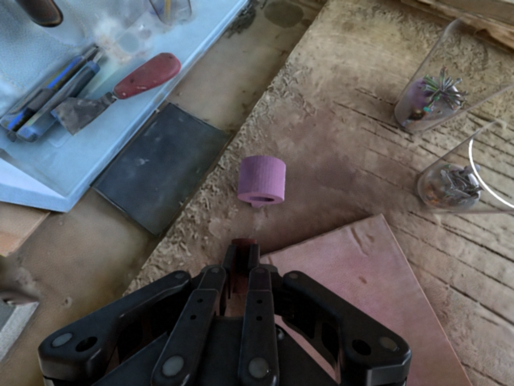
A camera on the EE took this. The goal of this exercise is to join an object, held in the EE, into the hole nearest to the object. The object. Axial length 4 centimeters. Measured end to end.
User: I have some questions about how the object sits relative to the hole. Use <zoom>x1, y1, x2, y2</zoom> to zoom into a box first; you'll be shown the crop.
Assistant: <zoom>160, 160, 320, 320</zoom>
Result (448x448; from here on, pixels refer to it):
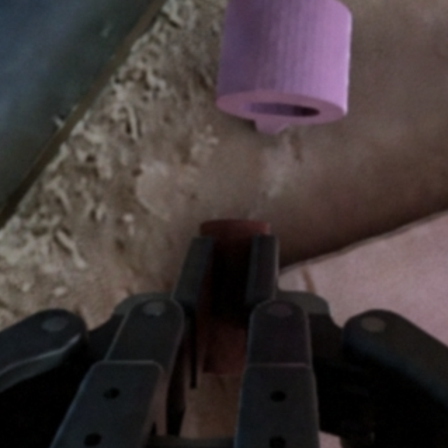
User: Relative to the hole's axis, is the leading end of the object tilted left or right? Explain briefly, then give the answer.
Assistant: Leading end at (234, 220)
30 mm back along its center line: (232, 332)
If it were straight, that would be at (223, 331)
The difference has a component of 9.0 px right
At about 3.65 px/mm, that's 9.0 / 3.65 = 2.5 mm
Its tail end leans asin(2.5 / 30) = 5° that way, so its leading end points left
=> Left
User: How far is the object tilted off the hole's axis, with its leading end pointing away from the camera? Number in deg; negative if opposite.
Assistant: 3
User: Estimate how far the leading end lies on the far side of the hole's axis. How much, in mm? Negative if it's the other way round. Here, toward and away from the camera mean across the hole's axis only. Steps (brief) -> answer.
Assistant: Leading end at (234, 220), hole at (280, 109)
Gap along the axis ≈ 32.7 mm
Pushed straight in, it lands at (245, 111)
Its miss has a component of 5.0 px farther from the camera
Scale that way ≈ 0.78 px/mm
Offset = 5.0 / 0.78 = 6.4 mm
=> 6.4
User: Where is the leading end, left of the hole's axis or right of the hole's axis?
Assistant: Left
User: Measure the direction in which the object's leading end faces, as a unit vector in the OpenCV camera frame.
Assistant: [0.00, -0.95, 0.32]
